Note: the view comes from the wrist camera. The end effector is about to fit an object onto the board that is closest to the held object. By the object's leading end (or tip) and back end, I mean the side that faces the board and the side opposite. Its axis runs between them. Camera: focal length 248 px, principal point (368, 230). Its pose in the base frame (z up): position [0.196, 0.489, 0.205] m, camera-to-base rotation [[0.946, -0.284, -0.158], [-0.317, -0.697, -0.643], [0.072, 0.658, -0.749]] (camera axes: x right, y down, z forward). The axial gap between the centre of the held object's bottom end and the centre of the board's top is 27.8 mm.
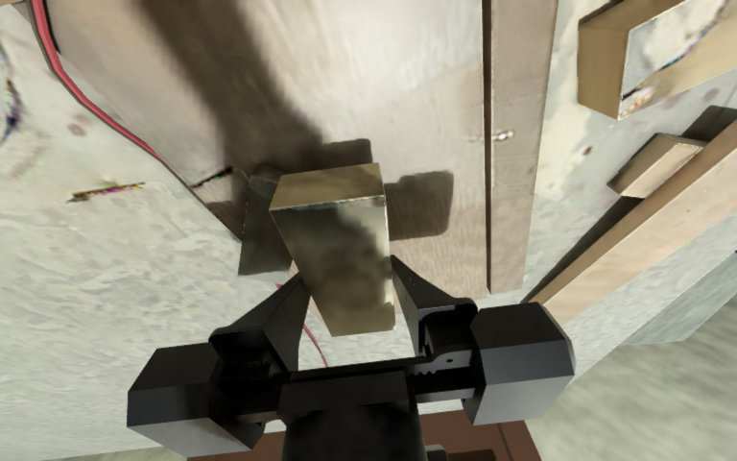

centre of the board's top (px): (359, 220)
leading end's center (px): (350, 251)
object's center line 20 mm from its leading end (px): (350, 271)
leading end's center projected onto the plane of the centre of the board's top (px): (349, 228)
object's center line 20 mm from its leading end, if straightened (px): (350, 271)
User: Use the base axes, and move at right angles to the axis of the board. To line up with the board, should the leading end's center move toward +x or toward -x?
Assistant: +x
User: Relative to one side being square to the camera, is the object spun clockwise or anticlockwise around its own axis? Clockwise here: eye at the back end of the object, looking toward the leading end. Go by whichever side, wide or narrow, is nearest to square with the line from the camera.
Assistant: anticlockwise
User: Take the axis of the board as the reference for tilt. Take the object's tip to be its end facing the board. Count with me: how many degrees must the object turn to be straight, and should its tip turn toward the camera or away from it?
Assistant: 1.7 degrees, away from the camera.
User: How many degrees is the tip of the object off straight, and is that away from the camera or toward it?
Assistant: 1.7°, toward the camera
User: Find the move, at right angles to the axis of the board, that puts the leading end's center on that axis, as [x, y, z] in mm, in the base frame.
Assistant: [11.5, 5.5, 0.0]
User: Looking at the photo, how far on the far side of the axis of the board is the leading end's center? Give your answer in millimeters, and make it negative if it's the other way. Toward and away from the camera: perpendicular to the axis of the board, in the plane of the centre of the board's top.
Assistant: 9
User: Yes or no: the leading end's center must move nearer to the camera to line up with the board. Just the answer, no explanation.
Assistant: yes
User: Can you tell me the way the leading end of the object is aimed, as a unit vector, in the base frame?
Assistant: [0.02, 0.02, -1.00]
